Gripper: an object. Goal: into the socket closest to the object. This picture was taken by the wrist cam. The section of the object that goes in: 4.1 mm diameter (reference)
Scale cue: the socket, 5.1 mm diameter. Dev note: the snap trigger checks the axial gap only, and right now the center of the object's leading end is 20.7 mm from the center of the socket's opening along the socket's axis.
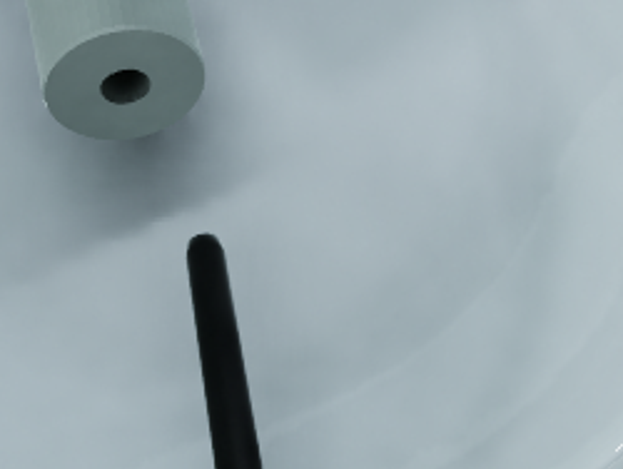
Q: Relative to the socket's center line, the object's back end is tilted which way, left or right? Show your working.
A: Leading end at (202, 238)
10 mm back along its center line: (216, 327)
If it were straight, that would be at (222, 323)
The difference has a component of 6.5 px left
At about 10.82 px/mm, that's 6.5 / 10.82 = 0.6 mm
Its back end leans asin(0.6 / 10) = 3° that way, so its leading end points right
Answer: Left
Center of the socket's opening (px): (125, 86)
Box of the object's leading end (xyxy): [184, 227, 221, 248]
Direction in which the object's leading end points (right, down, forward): [-0.19, -0.85, 0.50]
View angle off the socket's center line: 48°
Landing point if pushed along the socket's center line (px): (165, 78)
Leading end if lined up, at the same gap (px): (160, 247)
